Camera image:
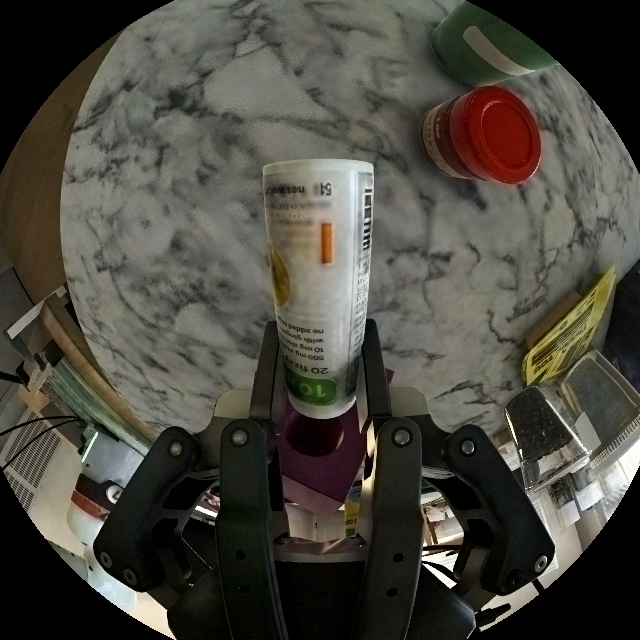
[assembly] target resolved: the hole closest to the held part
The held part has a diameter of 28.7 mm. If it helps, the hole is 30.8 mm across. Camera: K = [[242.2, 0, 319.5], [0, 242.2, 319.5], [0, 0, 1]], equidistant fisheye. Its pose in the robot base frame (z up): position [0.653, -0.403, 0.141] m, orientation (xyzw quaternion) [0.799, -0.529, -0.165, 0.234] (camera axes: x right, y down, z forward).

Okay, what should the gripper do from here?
Tilt the held part's rear end 9.6 deg right, pivoting on its leading end. Then slide it straight in.
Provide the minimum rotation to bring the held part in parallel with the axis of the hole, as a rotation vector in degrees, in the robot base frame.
[0, 0, -10]
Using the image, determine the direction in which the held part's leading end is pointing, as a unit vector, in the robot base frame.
[-0.92, -0.40, 0.01]
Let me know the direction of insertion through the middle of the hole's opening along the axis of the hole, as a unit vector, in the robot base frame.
[-0.97, -0.24, 0.00]
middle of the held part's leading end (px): (322, 390)
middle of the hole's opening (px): (313, 429)
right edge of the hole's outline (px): (343, 436)
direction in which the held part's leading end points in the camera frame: [0.02, 0.84, 0.54]
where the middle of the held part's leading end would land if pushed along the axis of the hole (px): (312, 429)
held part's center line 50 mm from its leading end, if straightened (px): (349, 279)
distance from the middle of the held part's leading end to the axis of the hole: 1 mm
